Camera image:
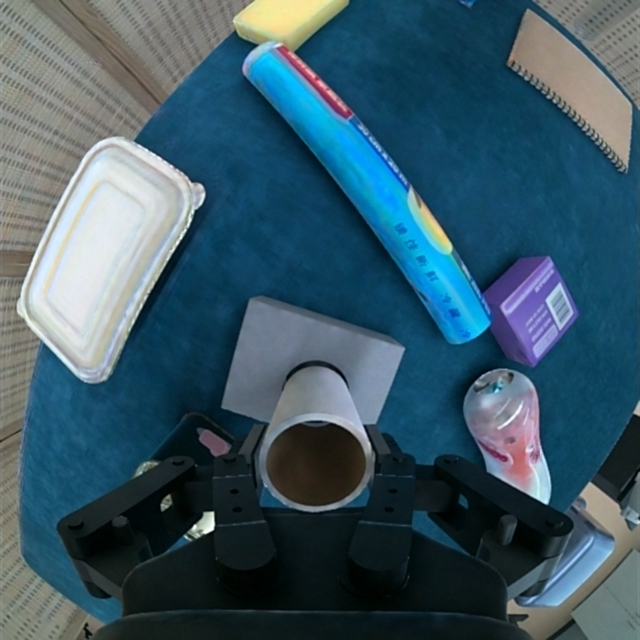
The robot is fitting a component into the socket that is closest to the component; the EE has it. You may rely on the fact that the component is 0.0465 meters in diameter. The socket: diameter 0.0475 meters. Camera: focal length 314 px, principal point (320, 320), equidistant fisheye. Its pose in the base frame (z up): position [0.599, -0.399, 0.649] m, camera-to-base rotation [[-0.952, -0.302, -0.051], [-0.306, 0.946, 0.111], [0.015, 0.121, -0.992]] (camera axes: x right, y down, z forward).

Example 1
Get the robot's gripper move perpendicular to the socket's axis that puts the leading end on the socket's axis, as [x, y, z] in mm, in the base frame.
[1.1, -2.9, 0.0]
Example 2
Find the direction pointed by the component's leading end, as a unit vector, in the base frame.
[-0.03, 0.08, -1.00]
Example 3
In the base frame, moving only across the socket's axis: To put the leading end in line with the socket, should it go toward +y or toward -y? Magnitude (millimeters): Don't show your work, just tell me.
3 mm -y
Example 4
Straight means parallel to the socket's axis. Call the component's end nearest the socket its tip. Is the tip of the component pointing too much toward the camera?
No
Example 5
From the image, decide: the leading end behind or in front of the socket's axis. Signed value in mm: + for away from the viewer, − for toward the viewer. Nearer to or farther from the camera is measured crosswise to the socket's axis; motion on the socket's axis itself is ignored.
3
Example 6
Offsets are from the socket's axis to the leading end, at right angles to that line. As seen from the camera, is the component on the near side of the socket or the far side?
far
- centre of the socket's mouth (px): (315, 392)
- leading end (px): (315, 399)
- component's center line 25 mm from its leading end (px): (315, 410)
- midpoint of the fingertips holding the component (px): (315, 446)
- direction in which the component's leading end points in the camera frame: [-0.01, -0.03, 1.00]
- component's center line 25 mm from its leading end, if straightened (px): (315, 414)
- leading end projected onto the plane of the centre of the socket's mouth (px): (315, 397)
